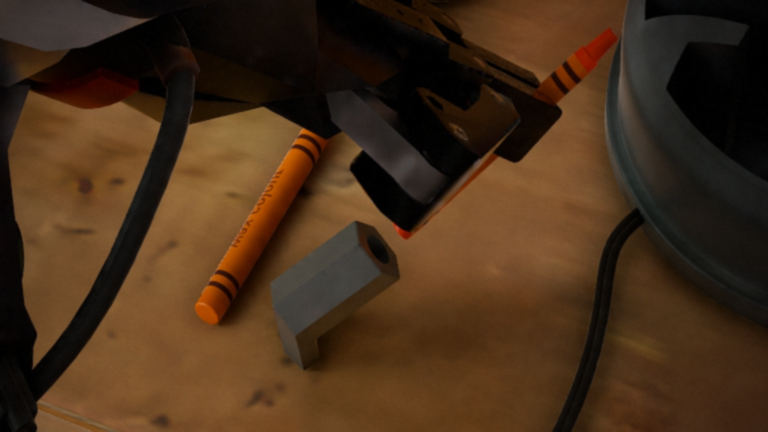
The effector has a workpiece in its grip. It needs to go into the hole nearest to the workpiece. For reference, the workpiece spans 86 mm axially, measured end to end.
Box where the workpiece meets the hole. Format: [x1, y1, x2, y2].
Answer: [330, 190, 430, 290]
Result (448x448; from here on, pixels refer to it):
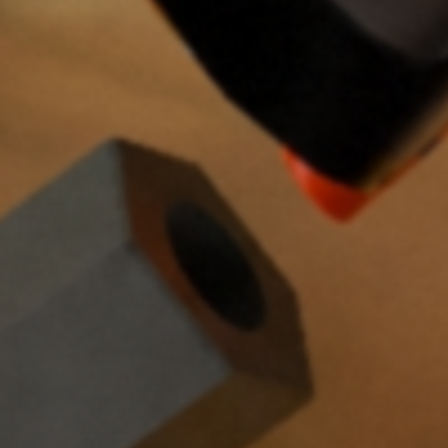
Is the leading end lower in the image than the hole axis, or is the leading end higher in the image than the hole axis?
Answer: higher
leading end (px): (310, 185)
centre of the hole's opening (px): (215, 265)
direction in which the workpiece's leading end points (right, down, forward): [-0.71, 0.66, 0.23]
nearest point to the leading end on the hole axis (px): (315, 193)
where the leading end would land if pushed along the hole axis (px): (210, 258)
